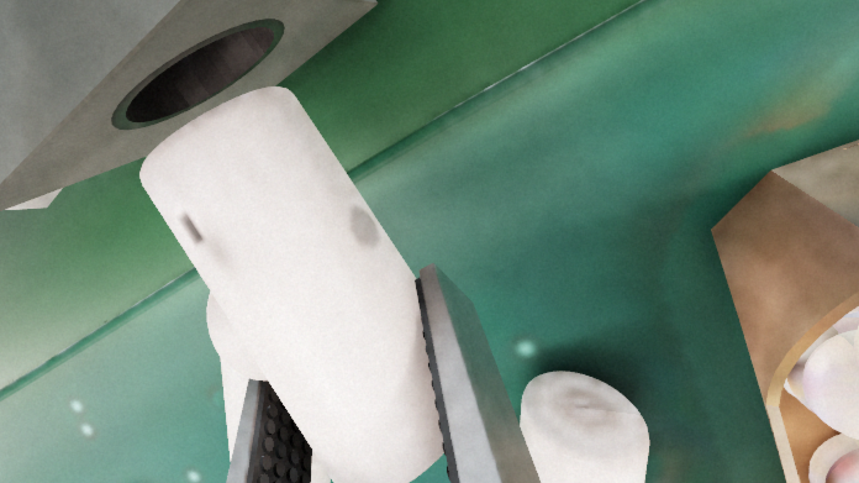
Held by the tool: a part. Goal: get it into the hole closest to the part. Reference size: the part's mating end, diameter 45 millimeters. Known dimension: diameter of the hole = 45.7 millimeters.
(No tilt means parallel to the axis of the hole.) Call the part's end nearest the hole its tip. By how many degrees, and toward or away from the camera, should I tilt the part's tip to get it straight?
5 degrees, toward the camera.
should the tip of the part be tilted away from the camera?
no
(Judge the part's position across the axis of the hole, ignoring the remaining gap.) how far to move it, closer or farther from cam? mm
farther, 4.4 mm
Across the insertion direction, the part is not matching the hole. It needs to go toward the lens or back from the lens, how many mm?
Back from the lens, 4.4 mm.
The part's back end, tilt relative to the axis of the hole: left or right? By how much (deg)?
left, 2 deg
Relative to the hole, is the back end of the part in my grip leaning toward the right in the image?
No
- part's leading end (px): [216, 128]
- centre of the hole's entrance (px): [205, 76]
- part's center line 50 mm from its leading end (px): [318, 284]
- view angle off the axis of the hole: 75 deg
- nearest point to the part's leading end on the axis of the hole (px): [236, 119]
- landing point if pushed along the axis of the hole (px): [184, 83]
